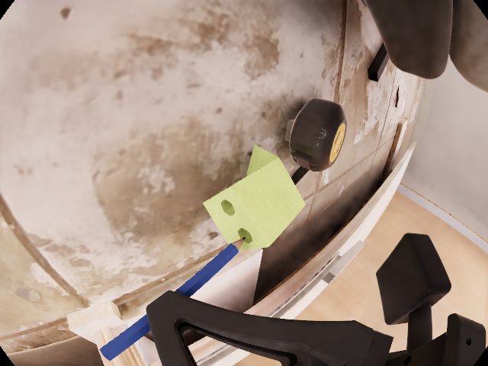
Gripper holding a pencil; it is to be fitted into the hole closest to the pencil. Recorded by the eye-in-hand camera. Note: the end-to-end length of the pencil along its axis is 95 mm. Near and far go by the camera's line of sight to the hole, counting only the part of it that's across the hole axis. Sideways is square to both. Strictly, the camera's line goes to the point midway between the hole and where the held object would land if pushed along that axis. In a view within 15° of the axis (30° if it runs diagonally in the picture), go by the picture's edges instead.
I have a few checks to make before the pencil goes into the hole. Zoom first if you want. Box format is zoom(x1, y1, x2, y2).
zoom(190, 210, 290, 310)
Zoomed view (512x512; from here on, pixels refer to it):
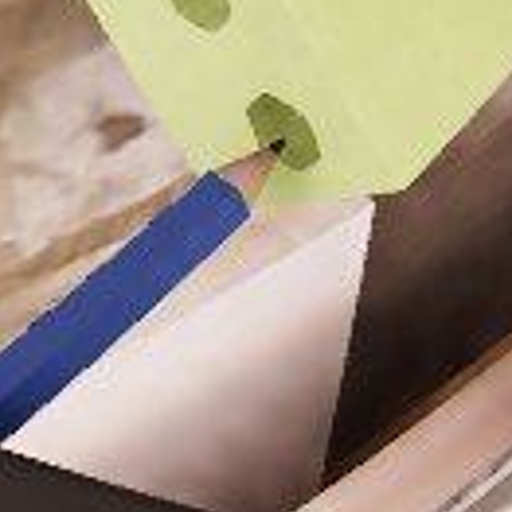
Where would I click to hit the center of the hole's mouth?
[282, 133]
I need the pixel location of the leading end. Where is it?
[286, 138]
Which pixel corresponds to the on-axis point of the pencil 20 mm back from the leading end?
[166, 250]
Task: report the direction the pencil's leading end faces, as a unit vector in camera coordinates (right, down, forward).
[0.60, -0.41, 0.68]
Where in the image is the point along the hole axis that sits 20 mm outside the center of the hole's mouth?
[162, 236]
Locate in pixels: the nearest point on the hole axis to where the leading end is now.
[271, 142]
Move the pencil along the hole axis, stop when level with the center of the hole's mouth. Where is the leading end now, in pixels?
[297, 128]
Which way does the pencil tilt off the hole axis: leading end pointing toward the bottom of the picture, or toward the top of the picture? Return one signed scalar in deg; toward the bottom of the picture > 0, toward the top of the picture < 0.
-2
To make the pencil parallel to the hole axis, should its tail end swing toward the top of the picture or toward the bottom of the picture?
up
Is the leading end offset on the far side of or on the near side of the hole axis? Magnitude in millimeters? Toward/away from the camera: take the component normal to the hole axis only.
2.8 mm to the near side
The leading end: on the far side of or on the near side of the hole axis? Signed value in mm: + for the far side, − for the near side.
-2.8
